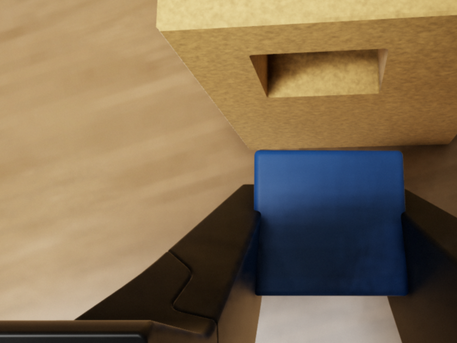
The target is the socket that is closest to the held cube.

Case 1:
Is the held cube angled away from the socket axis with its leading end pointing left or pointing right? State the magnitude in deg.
0°
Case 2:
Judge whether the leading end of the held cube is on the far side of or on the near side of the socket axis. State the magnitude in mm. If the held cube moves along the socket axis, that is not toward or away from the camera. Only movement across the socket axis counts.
6 mm to the near side
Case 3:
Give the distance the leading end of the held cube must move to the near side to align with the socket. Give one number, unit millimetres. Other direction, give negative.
-6
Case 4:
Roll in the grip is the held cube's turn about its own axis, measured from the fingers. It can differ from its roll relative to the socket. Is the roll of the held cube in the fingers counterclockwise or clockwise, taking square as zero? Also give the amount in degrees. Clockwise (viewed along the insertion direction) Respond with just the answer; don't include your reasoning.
1° counterclockwise
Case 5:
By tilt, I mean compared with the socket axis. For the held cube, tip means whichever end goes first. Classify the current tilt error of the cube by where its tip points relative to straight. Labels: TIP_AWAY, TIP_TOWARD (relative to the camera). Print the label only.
TIP_TOWARD
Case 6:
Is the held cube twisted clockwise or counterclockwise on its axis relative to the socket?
Clockwise
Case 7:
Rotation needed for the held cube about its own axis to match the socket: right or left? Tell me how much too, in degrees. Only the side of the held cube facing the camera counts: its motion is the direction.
8° left
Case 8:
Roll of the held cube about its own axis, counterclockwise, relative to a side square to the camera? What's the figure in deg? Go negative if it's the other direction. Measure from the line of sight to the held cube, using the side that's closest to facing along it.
-6
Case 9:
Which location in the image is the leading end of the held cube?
(321, 161)
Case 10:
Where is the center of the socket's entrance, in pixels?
(320, 76)
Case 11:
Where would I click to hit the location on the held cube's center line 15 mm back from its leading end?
(323, 240)
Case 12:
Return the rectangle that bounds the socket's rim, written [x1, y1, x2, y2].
[248, 48, 388, 97]
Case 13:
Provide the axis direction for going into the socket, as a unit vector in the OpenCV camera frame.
[0.00, -0.97, 0.24]
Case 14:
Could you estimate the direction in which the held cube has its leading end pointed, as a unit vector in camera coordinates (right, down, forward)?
[0.00, -0.98, 0.20]
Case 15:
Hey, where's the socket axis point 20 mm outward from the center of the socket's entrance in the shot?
(322, 168)
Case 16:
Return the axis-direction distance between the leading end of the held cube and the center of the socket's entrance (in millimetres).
20
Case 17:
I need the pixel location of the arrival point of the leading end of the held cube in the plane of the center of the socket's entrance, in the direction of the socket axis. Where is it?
(319, 65)
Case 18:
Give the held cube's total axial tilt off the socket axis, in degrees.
2
